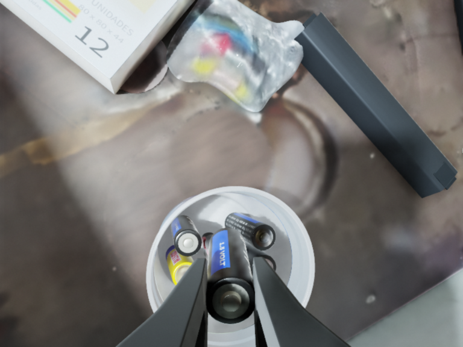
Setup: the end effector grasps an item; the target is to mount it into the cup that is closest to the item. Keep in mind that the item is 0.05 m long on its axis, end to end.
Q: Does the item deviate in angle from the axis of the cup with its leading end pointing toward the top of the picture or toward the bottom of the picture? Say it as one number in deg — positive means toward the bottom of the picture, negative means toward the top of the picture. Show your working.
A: Leading end at [227, 244]
50 mm back along its center line: [231, 303]
If it were straight, that would be at [266, 279]
The difference has a component of 23.3 px toward the bottom of the picture
At about 3.65 px/mm, that's 23.3 / 3.65 = 6.4 mm
Its back end leans asin(6.4 / 50) = 7° that way, so its leading end points toward the top of the picture
=> -7
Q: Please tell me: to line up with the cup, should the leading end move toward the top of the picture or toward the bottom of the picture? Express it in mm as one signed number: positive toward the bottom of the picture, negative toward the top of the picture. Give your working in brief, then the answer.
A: Leading end at [227, 244], cup at [234, 272]
Gap along the axis ≈ 28.3 mm
Pushed straight in, it lands at [213, 232]
Its miss has a component of 41.0 px toward the top of the picture
Scale that way ≈ 2.13 px/mm
Offset = 41.0 / 2.13 = 19.2 mm
=> 19.2
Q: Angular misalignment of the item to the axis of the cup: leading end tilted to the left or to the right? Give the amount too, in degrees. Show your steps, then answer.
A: Leading end at [227, 244]
50 mm back along its center line: [231, 303]
If it were straight, that would be at [266, 279]
The difference has a component of 34.5 px to the left
At about 3.55 px/mm, that's 34.5 / 3.55 = 9.7 mm
Its back end leans asin(9.7 / 50) = 11° that way, so its leading end points to the right
=> 11 degrees right
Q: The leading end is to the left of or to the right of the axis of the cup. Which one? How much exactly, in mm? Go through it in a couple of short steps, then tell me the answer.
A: Leading end at [227, 244], cup at [234, 272]
Gap along the axis ≈ 28.3 mm
Pushed straight in, it lands at [213, 232]
Its miss has a component of 21.1 px to the left
Scale that way ≈ 2.09 px/mm
Offset = 21.1 / 2.09 = 10.1 mm
=> 10.1 mm left
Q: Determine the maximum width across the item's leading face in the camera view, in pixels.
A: 36
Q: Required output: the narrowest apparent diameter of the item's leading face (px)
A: 34
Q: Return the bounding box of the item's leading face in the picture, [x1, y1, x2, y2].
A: [209, 227, 244, 261]
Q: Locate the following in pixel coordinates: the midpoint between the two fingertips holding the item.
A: [230, 274]
